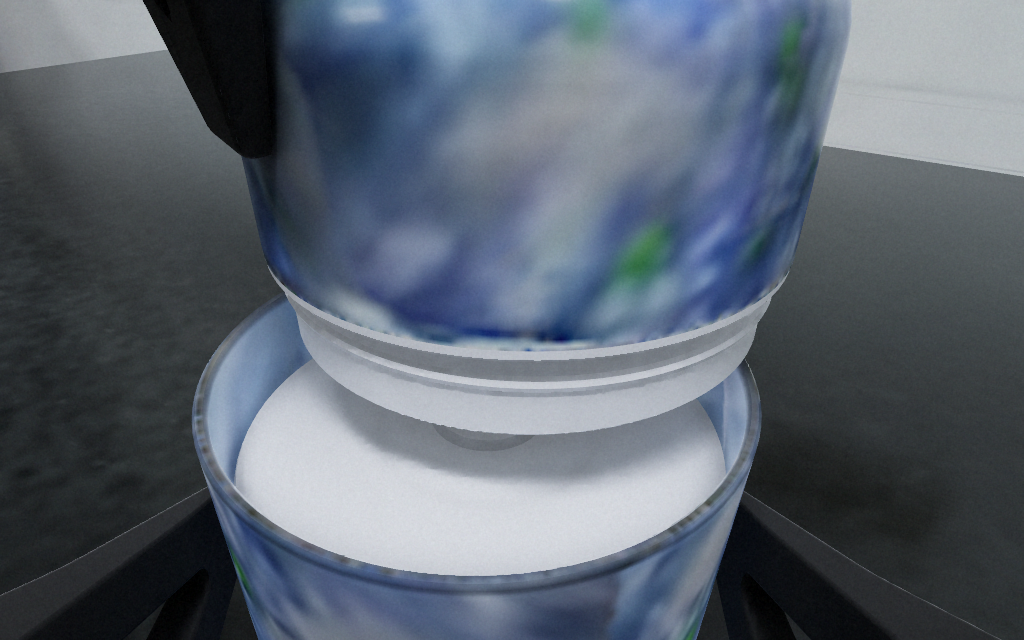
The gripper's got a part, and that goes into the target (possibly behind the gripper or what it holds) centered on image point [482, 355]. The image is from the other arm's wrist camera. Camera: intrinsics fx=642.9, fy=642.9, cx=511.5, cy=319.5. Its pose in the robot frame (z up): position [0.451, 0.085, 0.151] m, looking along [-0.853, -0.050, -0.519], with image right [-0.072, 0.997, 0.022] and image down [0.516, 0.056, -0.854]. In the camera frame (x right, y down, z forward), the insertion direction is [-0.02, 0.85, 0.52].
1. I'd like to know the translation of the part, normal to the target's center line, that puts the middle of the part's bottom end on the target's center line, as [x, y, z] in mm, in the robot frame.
[18.8, -6.1, 0.0]
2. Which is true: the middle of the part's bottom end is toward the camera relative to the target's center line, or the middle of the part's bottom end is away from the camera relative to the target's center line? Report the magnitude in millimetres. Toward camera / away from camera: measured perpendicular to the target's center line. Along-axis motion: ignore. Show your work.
Lower end at [525, 289], target at [482, 355]
Gap along the axis ≈ 2.5 mm
Pushed straight in, it lands at [525, 301]
Its miss has a component of 54.6 px away from the camera
Scale that way ≈ 2.98 px/mm
Offset = 54.6 / 2.98 = 18.3 mm
Answer: 18.3 mm away
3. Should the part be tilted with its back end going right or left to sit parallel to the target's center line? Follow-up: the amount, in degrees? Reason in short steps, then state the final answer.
Lower end at [525, 289]
30 mm back along its center line: [527, 128]
If it were straight, that would be at [532, 128]
The difference has a component of 4.3 px left
At about 6.13 px/mm, that's 4.3 / 6.13 = 0.7 mm
Its back end leans asin(0.7 / 30) = 1° that way, so its lower end points right
Answer: 1° right
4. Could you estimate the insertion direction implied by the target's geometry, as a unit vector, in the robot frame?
[0.00, 0.00, -1.00]
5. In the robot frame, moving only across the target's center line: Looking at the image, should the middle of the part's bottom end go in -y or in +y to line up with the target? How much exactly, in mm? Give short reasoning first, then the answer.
Move right ≈ -7.3 mm, along [-0.07, 1.00, 0.00]
Move away from the camera ≈ -18.3 mm, along [-1.00, -0.07, 0.00]
y: -7.3 × 1.0 + -18.3 × -0.07 = -6.0 mm
Answer: 6.0 mm -y
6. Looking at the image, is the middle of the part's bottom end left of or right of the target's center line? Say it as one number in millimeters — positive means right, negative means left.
7.3
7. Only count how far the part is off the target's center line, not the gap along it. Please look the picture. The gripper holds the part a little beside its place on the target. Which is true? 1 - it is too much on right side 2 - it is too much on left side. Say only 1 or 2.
1
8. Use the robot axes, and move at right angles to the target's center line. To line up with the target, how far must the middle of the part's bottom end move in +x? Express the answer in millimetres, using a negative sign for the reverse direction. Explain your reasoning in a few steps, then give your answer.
Move right ≈ -7.3 mm, along [-0.07, 1.00, 0.00]
Move away from the camera ≈ -18.3 mm, along [-1.00, -0.07, 0.00]
x: -7.3 × -0.07 + -18.3 × -1.0 = 18.8 mm
Answer: 18.8
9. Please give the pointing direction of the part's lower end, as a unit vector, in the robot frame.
[0.00, 0.02, -1.00]
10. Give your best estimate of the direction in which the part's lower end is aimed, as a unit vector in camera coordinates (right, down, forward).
[0.00, 0.85, 0.52]
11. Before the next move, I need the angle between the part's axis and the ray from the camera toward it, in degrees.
61
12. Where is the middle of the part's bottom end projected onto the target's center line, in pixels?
[482, 342]
